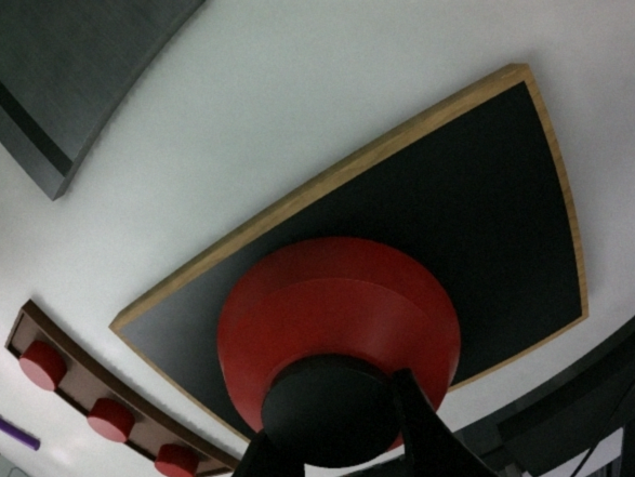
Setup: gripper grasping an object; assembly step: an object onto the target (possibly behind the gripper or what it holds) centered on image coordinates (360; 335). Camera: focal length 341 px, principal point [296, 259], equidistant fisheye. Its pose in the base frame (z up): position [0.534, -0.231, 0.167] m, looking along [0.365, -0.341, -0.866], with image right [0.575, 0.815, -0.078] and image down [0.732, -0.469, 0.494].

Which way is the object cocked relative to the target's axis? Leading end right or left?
right
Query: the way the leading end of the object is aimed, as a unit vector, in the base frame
[0.24, -0.08, -0.97]
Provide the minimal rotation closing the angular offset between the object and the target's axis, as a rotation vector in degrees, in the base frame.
[4, 14, 0]
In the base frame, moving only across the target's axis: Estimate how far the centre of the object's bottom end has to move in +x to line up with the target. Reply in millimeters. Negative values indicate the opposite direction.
6.8
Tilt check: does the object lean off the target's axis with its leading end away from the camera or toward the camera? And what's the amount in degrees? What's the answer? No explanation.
away, 14 degrees
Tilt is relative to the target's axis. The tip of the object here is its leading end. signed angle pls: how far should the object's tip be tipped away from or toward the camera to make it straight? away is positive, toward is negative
-14°
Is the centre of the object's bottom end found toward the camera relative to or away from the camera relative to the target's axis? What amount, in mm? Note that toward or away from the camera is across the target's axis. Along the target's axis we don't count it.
toward, 2.0 mm
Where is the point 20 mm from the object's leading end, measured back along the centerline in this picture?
[334, 388]
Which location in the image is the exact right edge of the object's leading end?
[459, 351]
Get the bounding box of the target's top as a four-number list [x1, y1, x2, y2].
[106, 61, 589, 454]
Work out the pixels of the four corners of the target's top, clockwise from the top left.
[106, 327], [528, 61], [589, 317], [263, 454]
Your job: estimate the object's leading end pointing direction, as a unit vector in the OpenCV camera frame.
[0.15, -0.26, 0.95]
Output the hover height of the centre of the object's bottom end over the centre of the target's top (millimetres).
17.2 mm
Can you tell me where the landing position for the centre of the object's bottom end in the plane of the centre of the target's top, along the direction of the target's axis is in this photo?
[336, 333]
